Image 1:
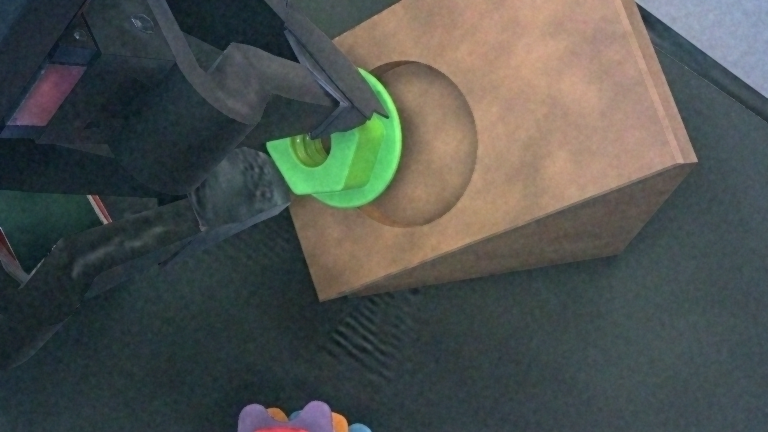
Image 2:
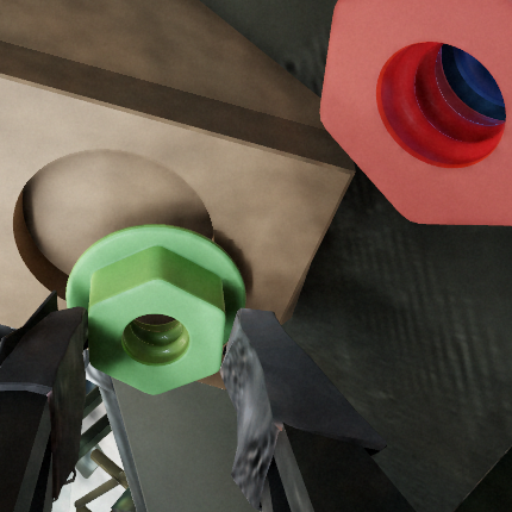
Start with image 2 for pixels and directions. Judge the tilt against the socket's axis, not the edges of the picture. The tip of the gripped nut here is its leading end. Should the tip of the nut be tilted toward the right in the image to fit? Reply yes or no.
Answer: yes
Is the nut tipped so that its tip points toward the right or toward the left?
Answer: Its tip points toward the left.
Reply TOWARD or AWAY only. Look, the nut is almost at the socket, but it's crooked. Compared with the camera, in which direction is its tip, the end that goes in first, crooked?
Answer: AWAY
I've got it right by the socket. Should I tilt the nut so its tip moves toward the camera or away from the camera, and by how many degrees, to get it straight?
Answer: Tip toward the camera, 2.7°
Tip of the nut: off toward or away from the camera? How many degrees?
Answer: Away, 2.7°
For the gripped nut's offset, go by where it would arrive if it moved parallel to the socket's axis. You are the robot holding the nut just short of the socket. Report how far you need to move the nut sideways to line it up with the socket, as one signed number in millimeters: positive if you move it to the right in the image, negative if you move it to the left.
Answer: -11 mm
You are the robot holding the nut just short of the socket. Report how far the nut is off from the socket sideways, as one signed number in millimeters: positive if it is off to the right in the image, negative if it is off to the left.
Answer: +11 mm
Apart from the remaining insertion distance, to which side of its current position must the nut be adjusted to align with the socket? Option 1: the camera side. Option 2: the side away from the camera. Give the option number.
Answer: 1
